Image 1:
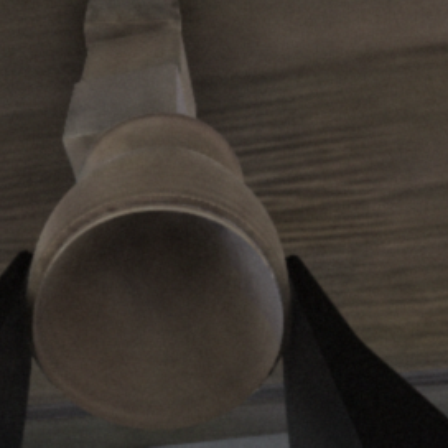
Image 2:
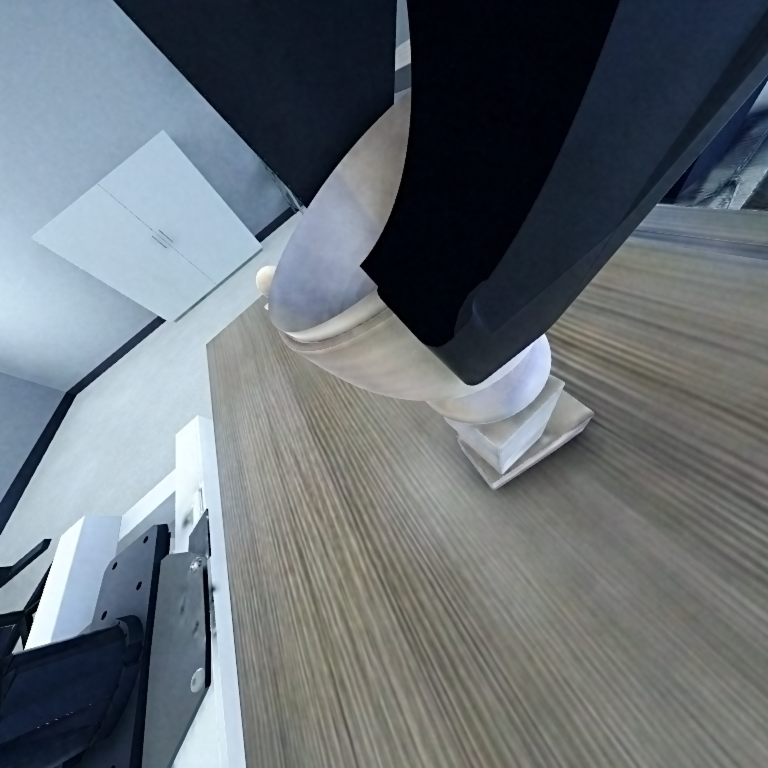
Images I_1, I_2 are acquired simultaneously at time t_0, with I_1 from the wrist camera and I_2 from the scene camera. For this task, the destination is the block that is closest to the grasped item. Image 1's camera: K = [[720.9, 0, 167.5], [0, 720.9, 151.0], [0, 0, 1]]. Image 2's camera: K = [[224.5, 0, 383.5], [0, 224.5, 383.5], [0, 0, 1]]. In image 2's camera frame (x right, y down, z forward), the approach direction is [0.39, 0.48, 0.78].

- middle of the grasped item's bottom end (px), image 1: (159, 190)
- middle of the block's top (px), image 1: (131, 176)
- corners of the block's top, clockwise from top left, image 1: (59, 138), (176, 117), (199, 212), (91, 229)
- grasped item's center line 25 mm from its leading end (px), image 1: (158, 237)
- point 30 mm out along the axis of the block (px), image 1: (124, 258)
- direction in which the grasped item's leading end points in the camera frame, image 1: [0.00, -0.35, 0.94]
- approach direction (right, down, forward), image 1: [0.01, -0.56, 0.83]
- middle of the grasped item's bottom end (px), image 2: (475, 365)
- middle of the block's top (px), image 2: (491, 387)
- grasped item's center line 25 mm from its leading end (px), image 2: (446, 325)
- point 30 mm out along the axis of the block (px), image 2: (489, 328)
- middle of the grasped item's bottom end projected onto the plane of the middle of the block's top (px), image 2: (476, 375)
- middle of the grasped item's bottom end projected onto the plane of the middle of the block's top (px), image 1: (160, 175)
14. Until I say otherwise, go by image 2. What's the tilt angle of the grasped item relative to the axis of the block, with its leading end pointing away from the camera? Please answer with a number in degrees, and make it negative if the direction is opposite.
7
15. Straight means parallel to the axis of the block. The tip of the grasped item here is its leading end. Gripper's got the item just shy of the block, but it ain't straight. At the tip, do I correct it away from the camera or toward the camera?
Toward
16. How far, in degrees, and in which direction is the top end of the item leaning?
12° to the left
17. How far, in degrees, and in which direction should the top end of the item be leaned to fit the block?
12° to the right
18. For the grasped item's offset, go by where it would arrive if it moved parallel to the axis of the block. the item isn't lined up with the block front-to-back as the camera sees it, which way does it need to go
forward, toward the camera
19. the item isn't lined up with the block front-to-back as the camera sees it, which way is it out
back, away from the camera
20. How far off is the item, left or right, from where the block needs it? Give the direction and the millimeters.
4.4 mm left
